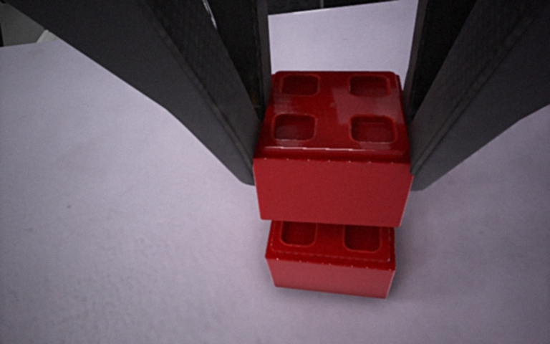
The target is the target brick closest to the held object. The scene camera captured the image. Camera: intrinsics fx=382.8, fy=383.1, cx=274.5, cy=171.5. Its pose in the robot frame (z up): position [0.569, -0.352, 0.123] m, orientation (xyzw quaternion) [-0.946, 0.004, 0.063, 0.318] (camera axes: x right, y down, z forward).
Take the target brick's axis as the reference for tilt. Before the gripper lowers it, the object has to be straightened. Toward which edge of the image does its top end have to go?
Left

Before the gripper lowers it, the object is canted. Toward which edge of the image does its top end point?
Right

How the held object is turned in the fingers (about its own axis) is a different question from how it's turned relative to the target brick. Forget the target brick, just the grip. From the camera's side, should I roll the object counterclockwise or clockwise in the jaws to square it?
clockwise

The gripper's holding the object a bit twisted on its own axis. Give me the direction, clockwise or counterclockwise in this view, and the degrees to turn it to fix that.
Clockwise, 2°

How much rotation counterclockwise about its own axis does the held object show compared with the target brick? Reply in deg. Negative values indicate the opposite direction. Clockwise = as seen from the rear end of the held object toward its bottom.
3

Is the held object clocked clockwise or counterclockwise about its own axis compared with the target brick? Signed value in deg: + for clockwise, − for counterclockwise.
-3

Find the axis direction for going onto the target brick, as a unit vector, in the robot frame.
[0.00, 0.00, -1.00]

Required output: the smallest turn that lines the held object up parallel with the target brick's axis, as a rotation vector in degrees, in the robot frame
[8, -3, 0]

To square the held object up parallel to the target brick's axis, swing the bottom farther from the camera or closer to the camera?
farther

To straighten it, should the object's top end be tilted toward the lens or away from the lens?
Toward the lens, 8 degrees.

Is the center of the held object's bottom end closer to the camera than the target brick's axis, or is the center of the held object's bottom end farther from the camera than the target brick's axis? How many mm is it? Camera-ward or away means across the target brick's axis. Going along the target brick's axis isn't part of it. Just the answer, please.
4.7 mm farther

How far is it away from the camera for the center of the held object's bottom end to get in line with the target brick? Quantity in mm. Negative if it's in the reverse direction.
-4.7

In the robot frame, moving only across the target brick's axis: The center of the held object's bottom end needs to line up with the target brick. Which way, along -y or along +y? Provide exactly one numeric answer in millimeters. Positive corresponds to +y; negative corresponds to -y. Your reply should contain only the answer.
-4.8

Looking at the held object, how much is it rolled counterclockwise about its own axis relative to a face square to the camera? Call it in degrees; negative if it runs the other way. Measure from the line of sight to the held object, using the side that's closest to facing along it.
1
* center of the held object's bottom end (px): (329, 174)
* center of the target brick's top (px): (332, 204)
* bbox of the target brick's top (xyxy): [268, 159, 391, 262]
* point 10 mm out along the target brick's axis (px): (332, 182)
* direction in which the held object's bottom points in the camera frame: [0.06, 0.71, 0.70]
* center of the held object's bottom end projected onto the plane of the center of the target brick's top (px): (329, 189)
